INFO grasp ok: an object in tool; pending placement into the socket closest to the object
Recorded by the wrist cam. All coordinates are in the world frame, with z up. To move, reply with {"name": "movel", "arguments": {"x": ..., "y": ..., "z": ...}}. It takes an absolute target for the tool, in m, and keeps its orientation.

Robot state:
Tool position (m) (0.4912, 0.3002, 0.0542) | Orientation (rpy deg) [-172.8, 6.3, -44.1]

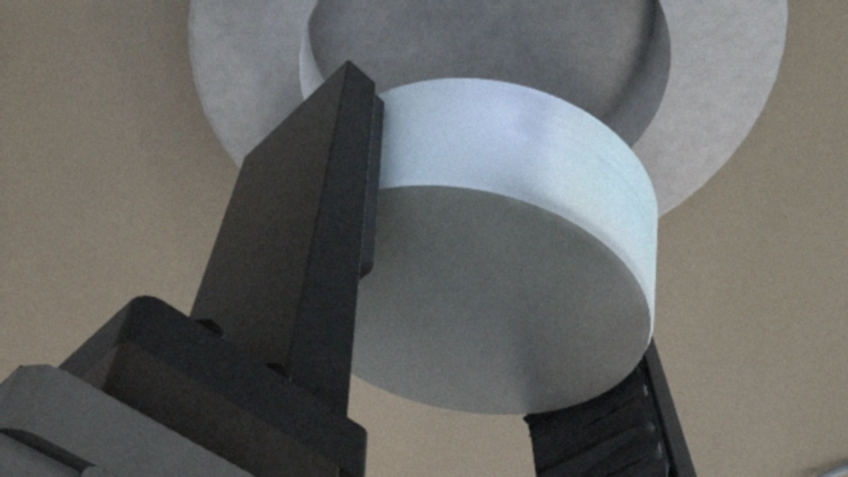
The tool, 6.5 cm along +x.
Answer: {"name": "movel", "arguments": {"x": 0.5562, "y": 0.3002, "z": 0.0542}}
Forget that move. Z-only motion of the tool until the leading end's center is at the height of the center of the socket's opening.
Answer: {"name": "movel", "arguments": {"x": 0.4912, "y": 0.3002, "z": 0.0407}}
